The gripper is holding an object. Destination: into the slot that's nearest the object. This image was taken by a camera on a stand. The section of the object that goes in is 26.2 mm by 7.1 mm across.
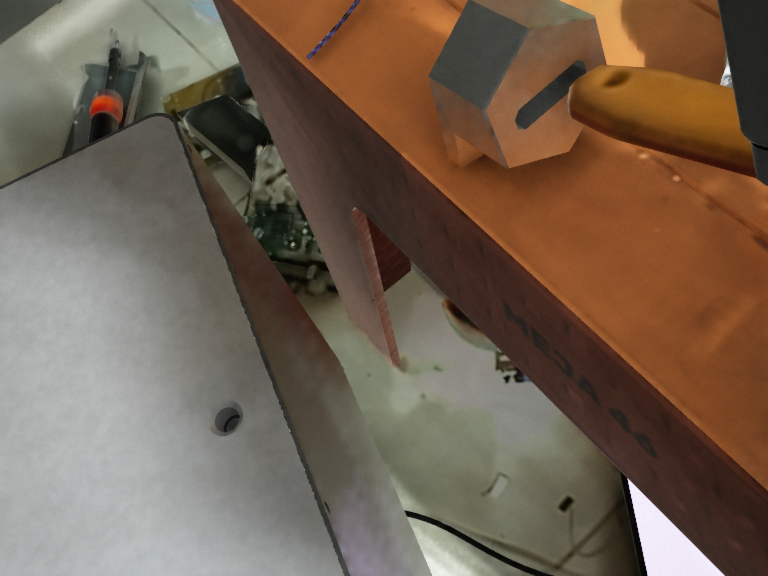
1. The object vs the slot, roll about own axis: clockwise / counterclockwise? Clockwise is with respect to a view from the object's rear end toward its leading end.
clockwise
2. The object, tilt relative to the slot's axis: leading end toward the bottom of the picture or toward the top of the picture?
down
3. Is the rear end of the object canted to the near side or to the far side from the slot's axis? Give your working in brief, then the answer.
Leading end at (577, 83)
30 mm back along its center line: (669, 112)
If it were straight, that would be at (658, 124)
The difference has a component of 4.9 px to the far side
At about 2.18 px/mm, that's 4.9 / 2.18 = 2.2 mm
Its rear end leans asin(2.2 / 30) = 4° that way, so its leading end points to the near side
So: far side
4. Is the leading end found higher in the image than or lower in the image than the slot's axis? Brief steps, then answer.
Leading end at (577, 83), slot at (551, 95)
Gap along the axis ≈ 6.6 mm
Pushed straight in, it lands at (561, 75)
Its miss has a component of 22.7 px toward the top of the picture
Scale that way ≈ 3.64 px/mm
Offset = 22.7 / 3.64 = 6.2 mm
So: higher
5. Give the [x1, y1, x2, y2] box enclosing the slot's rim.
[515, 60, 585, 129]
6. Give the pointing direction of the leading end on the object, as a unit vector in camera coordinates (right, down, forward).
[-0.64, -0.41, 0.65]
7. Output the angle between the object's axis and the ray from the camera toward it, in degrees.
55
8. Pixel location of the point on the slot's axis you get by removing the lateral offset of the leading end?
(566, 103)
